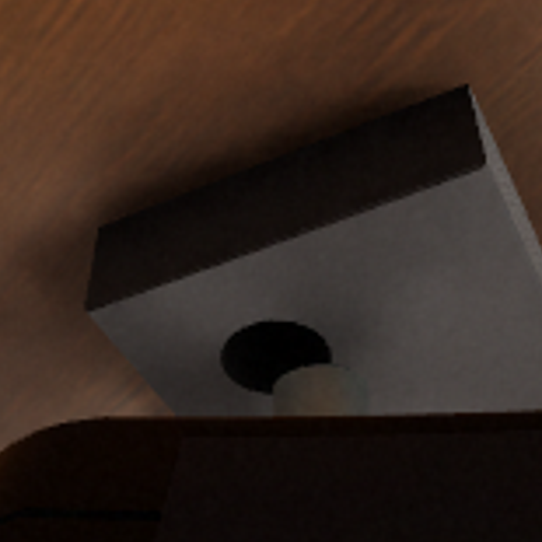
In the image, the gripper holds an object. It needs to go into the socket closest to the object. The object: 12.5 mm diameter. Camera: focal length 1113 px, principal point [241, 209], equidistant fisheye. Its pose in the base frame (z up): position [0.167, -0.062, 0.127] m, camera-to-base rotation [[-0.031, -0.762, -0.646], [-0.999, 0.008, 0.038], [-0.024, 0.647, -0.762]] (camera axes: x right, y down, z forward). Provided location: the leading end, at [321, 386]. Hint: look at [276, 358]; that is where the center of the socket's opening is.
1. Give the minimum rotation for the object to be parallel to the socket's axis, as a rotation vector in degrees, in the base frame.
[0, 11, 0]

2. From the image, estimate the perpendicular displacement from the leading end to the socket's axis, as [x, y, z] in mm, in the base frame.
[-0.2, 5.9, 0.0]

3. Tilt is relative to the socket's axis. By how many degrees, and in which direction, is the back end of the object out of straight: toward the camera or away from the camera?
11°, away from the camera

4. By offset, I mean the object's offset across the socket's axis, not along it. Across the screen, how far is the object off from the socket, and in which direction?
5.9 mm to the right

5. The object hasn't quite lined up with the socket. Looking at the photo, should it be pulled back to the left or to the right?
It should be pulled back to the left.

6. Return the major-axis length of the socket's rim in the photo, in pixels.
110

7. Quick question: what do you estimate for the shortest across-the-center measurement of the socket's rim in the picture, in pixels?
74

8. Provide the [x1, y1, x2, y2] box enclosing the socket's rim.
[220, 320, 330, 394]

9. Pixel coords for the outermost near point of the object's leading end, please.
[321, 361]

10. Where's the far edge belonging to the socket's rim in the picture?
[277, 394]

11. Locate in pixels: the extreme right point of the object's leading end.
[368, 385]

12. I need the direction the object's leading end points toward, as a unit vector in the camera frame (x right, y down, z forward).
[0.02, -0.78, 0.63]

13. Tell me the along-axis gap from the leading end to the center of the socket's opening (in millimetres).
5.0

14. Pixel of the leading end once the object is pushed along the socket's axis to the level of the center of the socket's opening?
[320, 357]

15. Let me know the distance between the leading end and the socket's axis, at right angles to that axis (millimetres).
5.9
